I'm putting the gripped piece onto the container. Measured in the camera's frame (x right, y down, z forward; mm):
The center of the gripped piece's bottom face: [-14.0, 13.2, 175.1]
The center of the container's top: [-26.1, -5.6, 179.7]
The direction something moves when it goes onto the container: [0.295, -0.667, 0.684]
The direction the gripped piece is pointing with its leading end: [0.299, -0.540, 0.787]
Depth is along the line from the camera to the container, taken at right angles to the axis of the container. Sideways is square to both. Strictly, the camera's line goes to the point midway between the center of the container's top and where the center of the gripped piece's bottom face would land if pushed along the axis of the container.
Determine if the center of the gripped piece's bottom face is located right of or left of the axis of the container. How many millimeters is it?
Right, 19.1 mm

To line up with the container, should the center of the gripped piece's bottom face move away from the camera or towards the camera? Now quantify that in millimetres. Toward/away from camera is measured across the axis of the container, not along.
Towards, 2.8 mm

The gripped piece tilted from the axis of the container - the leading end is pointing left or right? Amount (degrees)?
Right, 4 degrees

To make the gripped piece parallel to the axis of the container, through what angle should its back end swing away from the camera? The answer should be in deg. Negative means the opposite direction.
8
